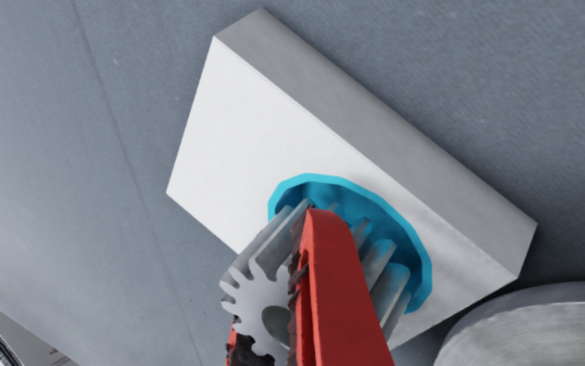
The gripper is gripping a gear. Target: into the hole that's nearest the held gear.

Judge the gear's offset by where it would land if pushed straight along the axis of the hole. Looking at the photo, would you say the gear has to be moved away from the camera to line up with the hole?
No

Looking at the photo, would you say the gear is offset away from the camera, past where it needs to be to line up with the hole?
Yes

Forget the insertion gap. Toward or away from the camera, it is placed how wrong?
Too far away from the camera

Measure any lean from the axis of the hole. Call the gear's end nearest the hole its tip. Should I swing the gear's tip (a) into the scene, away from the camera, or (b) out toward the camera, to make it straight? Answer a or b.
b

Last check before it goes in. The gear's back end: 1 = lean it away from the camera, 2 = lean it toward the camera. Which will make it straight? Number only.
1

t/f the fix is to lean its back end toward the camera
false
